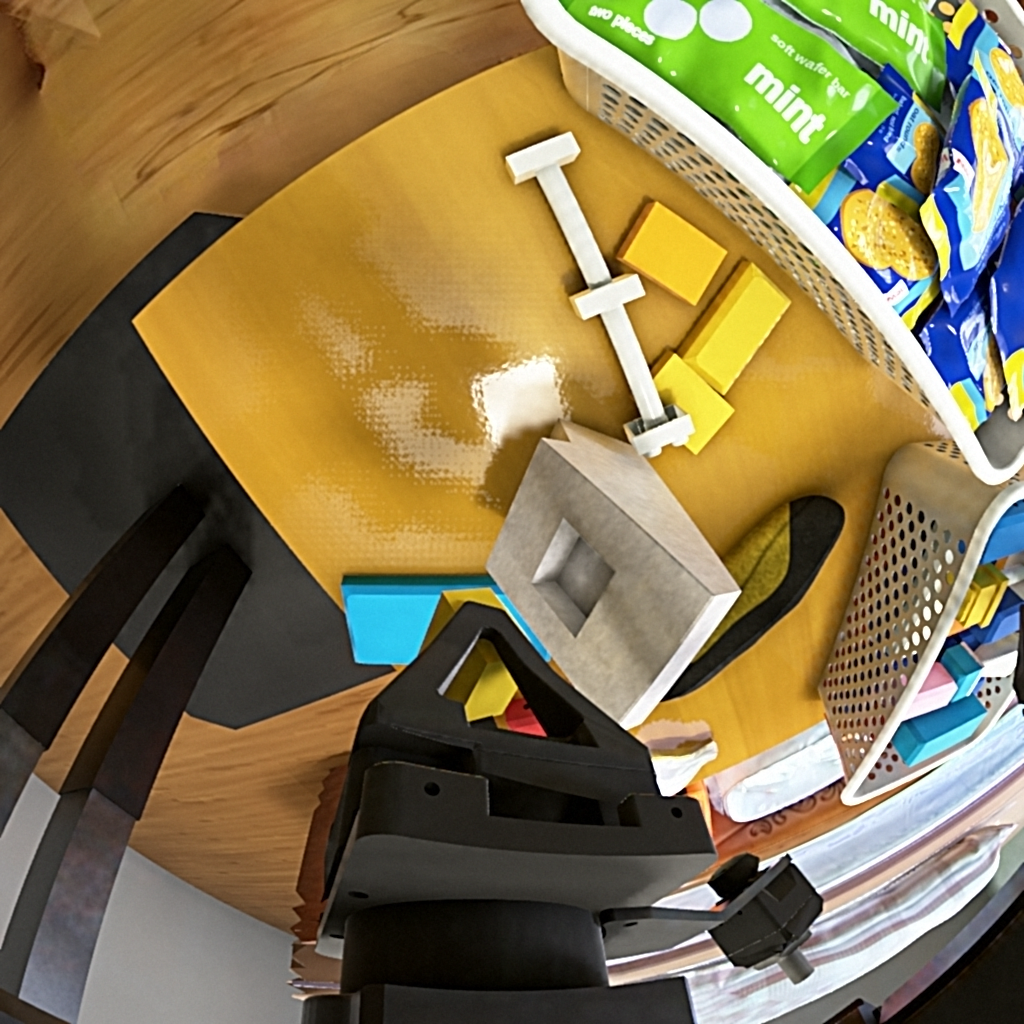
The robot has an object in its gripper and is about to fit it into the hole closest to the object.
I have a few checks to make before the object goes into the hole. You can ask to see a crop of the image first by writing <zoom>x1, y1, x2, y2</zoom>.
<zoom>260, 380, 710, 830</zoom>
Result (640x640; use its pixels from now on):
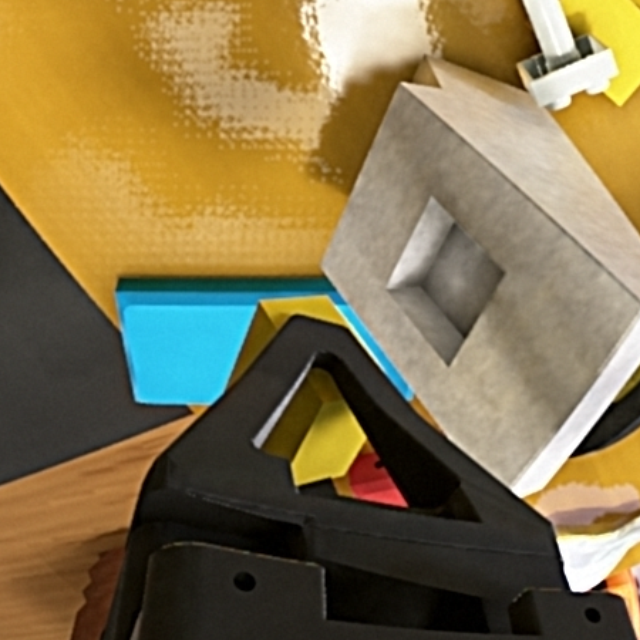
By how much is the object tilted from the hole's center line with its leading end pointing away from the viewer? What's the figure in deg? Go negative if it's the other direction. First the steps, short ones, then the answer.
Leading end at [350, 384]
10 mm back along its center line: [317, 389]
If it were straight, that would be at [317, 389]
The difference has a component of 0.0 px away from the viewer
At about 2.29 px/mm, that's 0.0 / 2.29 = 0.0 mm
Its rear end leans asin(0.0 / 10) = 0° that way
=> 0
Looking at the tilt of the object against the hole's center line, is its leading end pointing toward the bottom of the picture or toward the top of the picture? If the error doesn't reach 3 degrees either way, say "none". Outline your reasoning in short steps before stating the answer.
Leading end at [350, 384]
10 mm back along its center line: [317, 389]
If it were straight, that would be at [317, 389]
The difference has a component of 0.3 px toward the bottom of the picture
At about 4.04 px/mm, that's 0.3 / 4.04 = 0.1 mm
Its rear end leans asin(0.1 / 10) = 1° that way, so its leading end points toward the top of the picture
=> none
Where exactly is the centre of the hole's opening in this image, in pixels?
[440, 281]
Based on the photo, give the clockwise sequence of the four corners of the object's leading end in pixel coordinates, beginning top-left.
[343, 308], [400, 386], [356, 458], [307, 381]
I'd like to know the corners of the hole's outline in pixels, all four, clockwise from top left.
[431, 195], [505, 272], [448, 368], [385, 289]
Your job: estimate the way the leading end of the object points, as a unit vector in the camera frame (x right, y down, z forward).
[0.79, 0.02, 0.61]
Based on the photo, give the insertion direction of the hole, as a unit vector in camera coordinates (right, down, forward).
[0.79, 0.03, 0.61]
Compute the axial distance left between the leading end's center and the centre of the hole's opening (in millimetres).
34.2
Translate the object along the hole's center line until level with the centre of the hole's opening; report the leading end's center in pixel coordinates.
[446, 367]
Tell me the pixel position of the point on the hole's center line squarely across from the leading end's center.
[342, 288]
